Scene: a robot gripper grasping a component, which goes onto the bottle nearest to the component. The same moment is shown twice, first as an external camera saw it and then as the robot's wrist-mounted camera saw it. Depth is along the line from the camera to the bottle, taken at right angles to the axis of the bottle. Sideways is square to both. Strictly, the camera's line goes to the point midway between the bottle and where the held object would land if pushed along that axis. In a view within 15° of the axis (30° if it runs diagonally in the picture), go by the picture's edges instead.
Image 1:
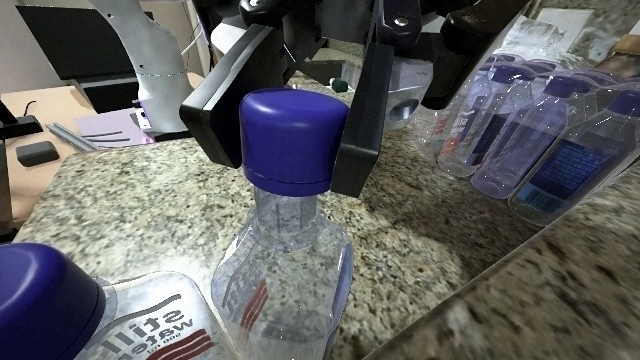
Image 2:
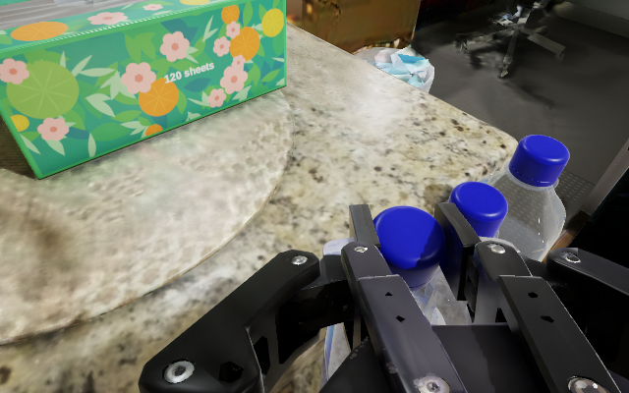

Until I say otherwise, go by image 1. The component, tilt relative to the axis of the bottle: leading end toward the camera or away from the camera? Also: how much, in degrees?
Toward, 5°

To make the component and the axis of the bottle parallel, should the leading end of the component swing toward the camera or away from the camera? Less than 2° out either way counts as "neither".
Away

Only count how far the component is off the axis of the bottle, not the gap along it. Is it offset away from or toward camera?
Toward

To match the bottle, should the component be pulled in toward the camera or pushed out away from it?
Pushed out

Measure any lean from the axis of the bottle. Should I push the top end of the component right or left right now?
Left
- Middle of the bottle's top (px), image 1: [285, 181]
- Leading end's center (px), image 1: [293, 168]
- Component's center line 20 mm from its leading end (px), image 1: [298, 100]
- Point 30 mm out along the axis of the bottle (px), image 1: [281, 97]
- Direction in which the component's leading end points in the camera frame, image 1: [-0.13, 0.84, 0.53]
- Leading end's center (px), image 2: [399, 260]
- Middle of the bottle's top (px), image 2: [410, 290]
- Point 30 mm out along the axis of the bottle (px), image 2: [426, 244]
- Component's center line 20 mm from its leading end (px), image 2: [408, 232]
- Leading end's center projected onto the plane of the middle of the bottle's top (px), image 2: [394, 276]
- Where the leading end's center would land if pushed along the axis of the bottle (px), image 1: [294, 196]

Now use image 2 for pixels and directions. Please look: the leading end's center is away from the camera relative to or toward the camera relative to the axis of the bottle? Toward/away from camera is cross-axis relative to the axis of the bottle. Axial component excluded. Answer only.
Away

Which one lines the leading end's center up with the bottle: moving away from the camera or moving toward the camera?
Toward

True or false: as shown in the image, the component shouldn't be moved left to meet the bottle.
True

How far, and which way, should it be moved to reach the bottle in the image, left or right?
7.8 mm right
